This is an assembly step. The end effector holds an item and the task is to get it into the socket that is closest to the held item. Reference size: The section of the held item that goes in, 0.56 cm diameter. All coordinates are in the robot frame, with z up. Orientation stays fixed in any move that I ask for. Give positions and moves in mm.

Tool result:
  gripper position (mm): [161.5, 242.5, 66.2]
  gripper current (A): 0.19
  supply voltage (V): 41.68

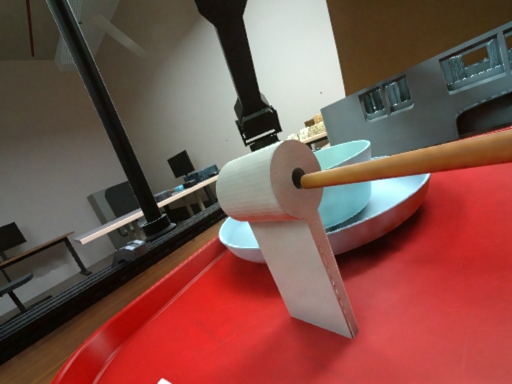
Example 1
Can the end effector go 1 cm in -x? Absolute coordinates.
[151.5, 242.5, 66.2]
